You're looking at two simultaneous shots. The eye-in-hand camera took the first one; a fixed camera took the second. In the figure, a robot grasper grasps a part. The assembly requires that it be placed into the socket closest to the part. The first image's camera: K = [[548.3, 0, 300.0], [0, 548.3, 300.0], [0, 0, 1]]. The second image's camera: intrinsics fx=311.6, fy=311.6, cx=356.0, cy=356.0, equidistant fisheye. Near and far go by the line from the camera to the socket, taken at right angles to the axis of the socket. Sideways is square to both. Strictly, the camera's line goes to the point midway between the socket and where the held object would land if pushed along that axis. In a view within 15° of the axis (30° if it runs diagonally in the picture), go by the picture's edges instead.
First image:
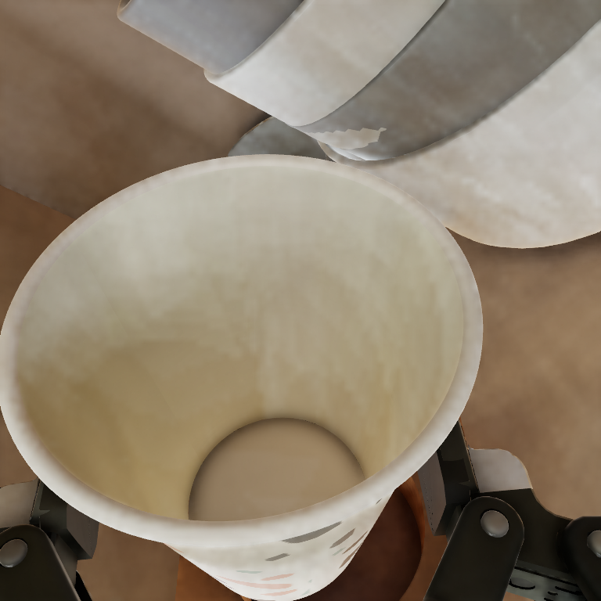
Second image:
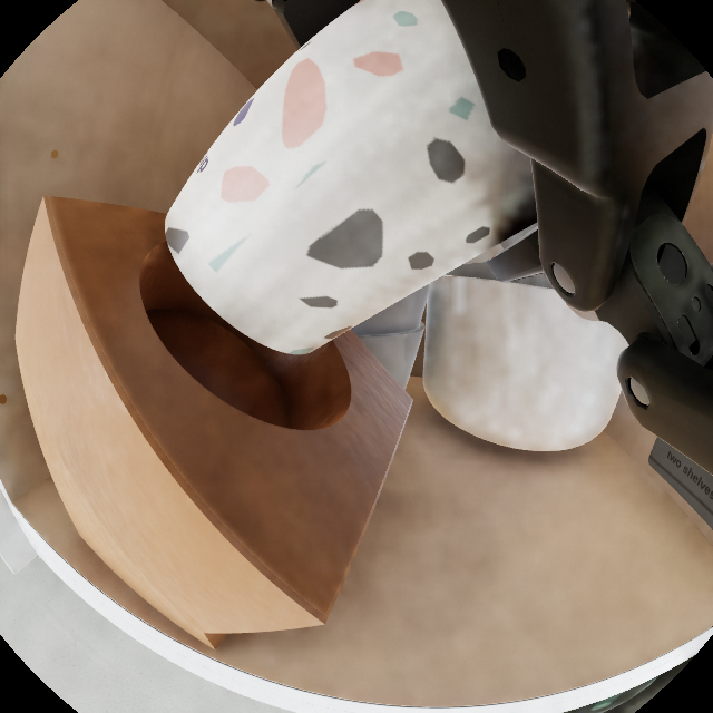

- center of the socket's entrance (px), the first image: [321, 519]
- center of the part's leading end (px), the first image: [279, 505]
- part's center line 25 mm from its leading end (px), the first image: [274, 476]
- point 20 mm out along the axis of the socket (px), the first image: [314, 499]
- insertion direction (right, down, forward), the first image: [0.13, 0.62, 0.77]
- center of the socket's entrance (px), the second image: [259, 319]
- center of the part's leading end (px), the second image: [251, 270]
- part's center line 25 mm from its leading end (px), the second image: [314, 211]
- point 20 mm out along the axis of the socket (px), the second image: [305, 265]
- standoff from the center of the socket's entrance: 5.9 mm
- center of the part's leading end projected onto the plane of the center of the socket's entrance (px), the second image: [239, 285]
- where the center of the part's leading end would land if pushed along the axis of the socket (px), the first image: [282, 511]

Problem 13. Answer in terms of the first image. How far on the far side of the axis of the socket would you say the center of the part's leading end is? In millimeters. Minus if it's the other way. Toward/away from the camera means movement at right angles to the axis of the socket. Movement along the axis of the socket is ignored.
8.5

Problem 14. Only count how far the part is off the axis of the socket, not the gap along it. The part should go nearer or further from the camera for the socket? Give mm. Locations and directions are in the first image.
Nearer, 8.5 mm.

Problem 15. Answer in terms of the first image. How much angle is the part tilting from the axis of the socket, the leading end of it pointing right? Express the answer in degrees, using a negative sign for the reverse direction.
-6

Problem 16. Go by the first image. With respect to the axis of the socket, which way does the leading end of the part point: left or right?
left

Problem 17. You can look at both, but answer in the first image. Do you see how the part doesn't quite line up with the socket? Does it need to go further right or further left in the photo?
It needs to go further right.

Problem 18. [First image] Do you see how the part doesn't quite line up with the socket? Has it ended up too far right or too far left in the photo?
It's ended up too far left.
